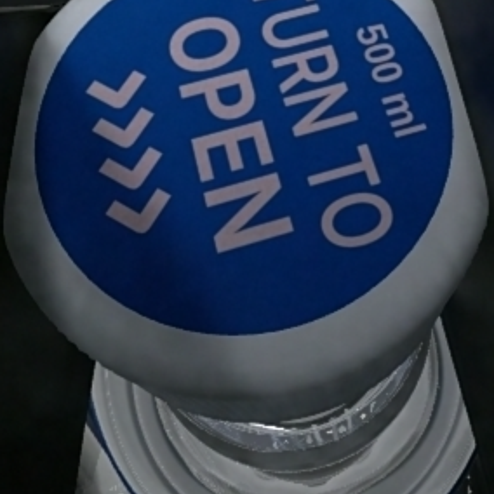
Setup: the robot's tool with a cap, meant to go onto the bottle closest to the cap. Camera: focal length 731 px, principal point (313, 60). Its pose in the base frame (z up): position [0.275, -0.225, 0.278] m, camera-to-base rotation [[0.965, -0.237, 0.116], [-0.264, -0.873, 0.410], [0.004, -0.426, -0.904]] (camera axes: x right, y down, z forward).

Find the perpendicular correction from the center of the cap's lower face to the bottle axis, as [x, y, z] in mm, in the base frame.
[0.0, -4.5, 0.0]
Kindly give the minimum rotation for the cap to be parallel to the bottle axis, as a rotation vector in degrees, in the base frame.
[4, 0, 0]
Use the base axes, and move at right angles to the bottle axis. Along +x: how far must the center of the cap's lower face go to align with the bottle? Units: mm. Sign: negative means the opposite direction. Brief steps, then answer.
Move right ≈ 1.2 mm, along [0.96, -0.26, 0.00]
Move down in the image ≈ 4.4 mm, along [-0.26, -0.96, 0.00]
x: 1.2 × 0.96 + 4.4 × -0.26 = 0.0 mm
Answer: 0.0
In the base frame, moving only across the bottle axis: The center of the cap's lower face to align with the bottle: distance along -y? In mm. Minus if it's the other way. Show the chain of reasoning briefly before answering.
Move right ≈ 1.2 mm, along [0.96, -0.26, 0.00]
Move down in the image ≈ 4.4 mm, along [-0.26, -0.96, 0.00]
y: 1.2 × -0.26 + 4.4 × -0.96 = -4.5 mm
Answer: 4.5
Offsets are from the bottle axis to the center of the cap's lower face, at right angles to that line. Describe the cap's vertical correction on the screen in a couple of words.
Move it down
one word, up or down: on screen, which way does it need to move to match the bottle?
down
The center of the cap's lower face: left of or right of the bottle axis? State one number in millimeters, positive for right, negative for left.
-1.2
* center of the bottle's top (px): (282, 280)
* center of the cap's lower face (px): (263, 203)
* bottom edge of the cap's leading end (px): (256, 423)
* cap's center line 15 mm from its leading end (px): (247, 126)
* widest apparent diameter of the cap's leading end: 403 px
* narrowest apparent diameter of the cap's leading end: 385 px
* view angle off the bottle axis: 9 degrees
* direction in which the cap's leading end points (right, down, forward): [0.01, 0.48, 0.88]
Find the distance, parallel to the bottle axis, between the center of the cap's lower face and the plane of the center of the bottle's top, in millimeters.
Unclear when looking along the axis: probably 1 to 12 mm. A side view would settle it.
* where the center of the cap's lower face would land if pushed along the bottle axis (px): (270, 231)
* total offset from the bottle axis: 4.5 mm
